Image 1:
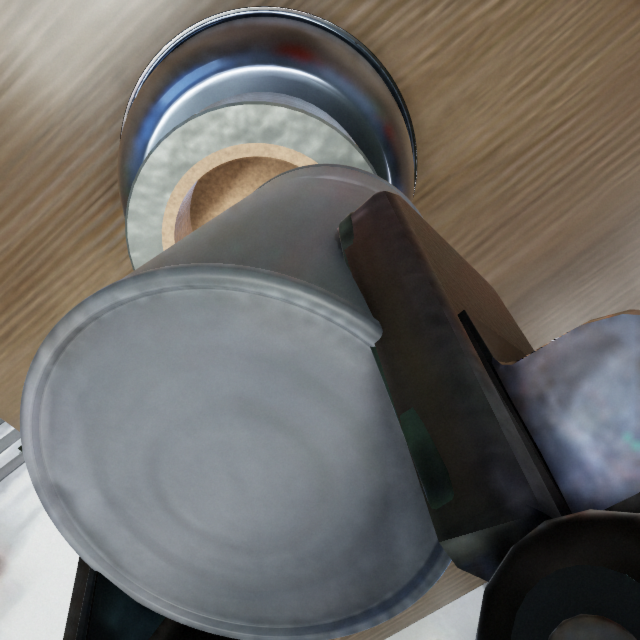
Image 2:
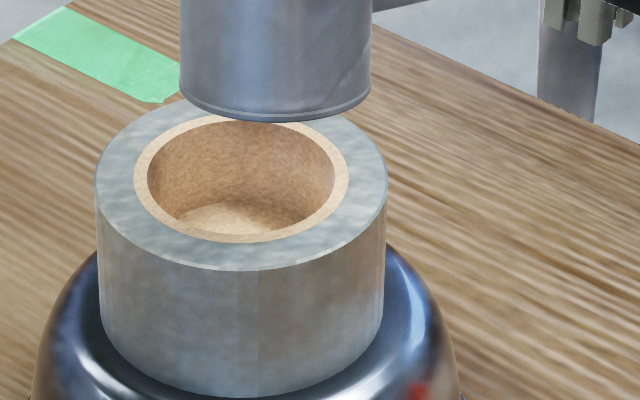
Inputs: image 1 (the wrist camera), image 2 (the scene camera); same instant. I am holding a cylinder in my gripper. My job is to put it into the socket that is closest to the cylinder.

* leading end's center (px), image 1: [328, 273]
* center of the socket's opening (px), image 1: [260, 243]
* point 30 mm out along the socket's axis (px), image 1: [254, 287]
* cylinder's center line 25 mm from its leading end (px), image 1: [305, 323]
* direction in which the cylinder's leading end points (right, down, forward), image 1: [0.16, -0.39, 0.91]
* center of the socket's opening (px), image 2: [241, 175]
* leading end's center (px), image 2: [275, 86]
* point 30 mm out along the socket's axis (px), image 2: [240, 70]
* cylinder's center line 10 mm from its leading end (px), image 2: [275, 44]
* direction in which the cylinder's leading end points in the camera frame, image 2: [-0.01, 0.90, 0.43]
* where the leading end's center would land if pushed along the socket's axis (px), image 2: [274, 212]
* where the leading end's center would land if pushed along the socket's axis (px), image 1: [319, 224]
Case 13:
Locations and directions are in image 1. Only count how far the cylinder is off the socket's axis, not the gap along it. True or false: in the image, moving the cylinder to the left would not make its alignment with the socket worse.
True
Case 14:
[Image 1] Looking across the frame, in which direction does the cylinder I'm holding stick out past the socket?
To the right.
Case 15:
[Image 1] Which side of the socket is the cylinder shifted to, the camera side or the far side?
The camera side, 5.3 mm.
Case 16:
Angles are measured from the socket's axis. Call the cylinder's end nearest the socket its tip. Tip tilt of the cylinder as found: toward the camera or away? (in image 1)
As found, the tip is tilted 2.3° away from the camera.
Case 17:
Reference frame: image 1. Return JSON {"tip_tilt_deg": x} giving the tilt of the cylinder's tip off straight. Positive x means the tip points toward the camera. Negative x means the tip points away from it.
{"tip_tilt_deg": -2.3}
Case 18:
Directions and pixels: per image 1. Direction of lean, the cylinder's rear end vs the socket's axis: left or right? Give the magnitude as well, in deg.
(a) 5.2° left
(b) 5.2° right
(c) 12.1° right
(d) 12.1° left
d
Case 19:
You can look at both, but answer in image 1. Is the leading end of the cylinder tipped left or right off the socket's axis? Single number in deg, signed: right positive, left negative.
+12.1
